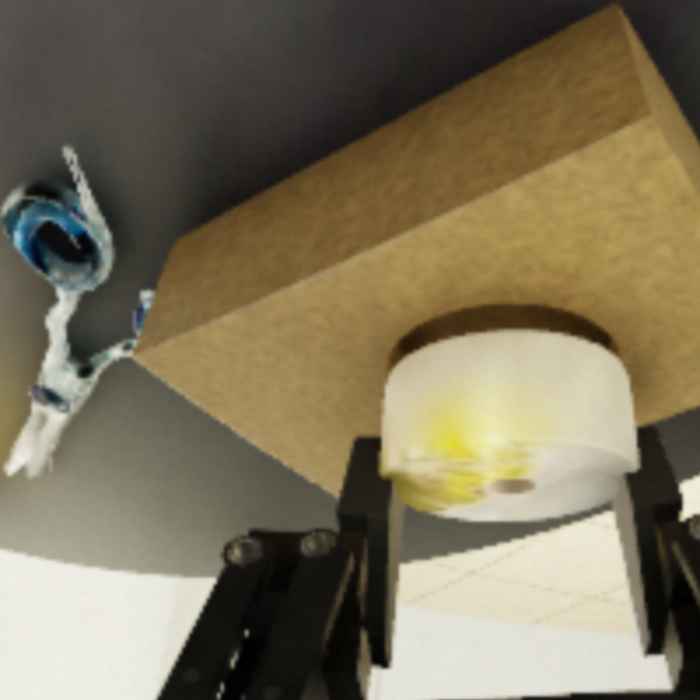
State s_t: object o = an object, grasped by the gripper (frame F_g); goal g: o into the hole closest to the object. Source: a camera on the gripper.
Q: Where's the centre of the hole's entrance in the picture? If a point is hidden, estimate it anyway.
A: [505, 377]

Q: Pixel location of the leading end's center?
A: [507, 388]

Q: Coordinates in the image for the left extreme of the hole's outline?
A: [386, 378]

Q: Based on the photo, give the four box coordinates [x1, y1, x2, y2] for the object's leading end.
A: [386, 329, 627, 433]

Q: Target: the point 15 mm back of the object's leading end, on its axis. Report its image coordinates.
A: [509, 469]

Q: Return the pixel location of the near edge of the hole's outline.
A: [503, 301]

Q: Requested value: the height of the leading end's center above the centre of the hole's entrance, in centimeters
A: 0.45 cm

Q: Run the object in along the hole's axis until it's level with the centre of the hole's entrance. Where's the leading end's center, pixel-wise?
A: [506, 366]

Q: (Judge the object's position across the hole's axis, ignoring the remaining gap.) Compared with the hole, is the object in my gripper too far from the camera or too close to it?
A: It's too close to the camera.

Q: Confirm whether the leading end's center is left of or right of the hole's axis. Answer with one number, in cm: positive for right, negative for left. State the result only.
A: +0.03

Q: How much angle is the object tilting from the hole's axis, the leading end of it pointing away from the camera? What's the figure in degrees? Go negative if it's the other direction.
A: -8.2

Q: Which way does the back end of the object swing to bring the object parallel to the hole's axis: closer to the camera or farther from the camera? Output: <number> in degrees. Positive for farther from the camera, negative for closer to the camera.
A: -8.2
